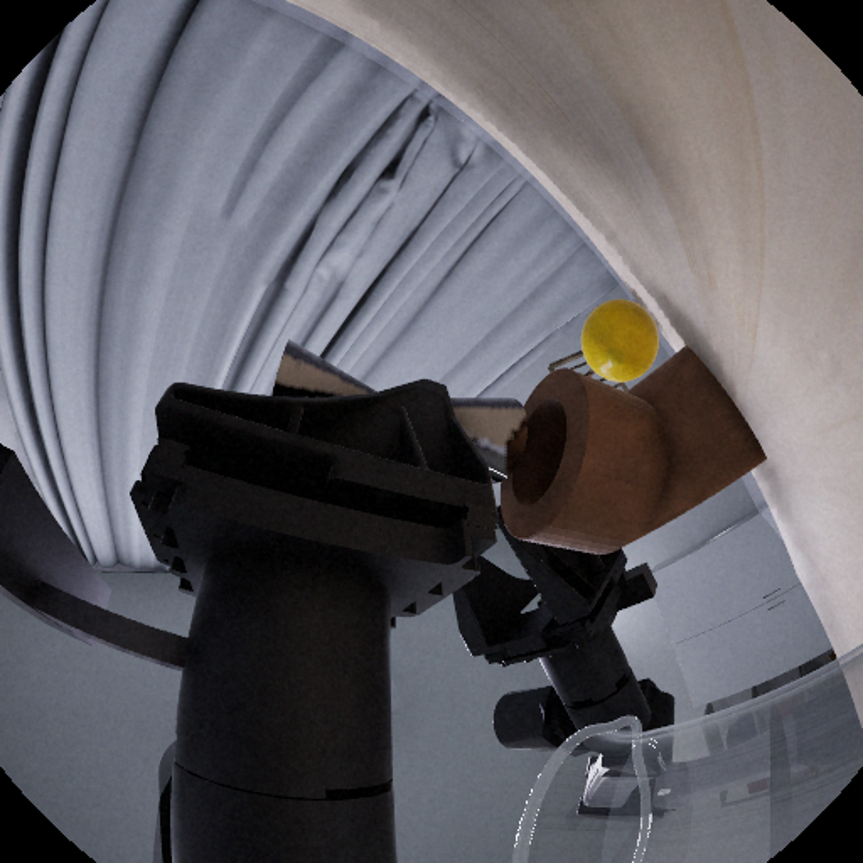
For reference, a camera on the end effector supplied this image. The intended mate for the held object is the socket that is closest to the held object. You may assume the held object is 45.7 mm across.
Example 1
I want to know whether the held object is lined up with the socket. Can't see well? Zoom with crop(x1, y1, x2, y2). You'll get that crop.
crop(150, 220, 660, 730)
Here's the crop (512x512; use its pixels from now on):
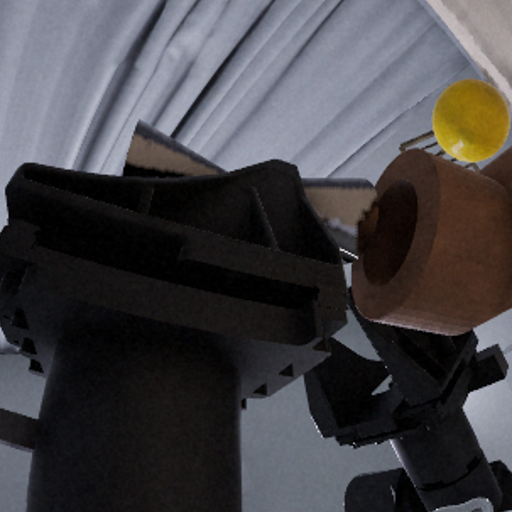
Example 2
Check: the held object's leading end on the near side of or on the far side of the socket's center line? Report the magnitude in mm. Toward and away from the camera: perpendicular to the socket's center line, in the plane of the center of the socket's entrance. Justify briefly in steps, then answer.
Leading end at (352, 220), socket at (387, 232)
Gap along the axis ≈ 8.2 mm
Pushed straight in, it lands at (366, 224)
Its miss has a component of 22.7 px to the far side
Scale that way ≈ 0.78 px/mm
Offset = 22.7 / 0.78 = 29.1 mm
So: 29.1 mm to the far side
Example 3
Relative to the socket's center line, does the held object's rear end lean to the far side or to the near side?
Near side
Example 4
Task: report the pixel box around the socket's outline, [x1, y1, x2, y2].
[363, 179, 417, 286]
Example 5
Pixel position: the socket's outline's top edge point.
(402, 178)
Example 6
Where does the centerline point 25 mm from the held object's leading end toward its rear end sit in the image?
(310, 209)
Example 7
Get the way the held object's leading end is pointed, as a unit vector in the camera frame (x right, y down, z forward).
[0.90, 0.23, 0.37]
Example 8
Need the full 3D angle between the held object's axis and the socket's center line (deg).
13
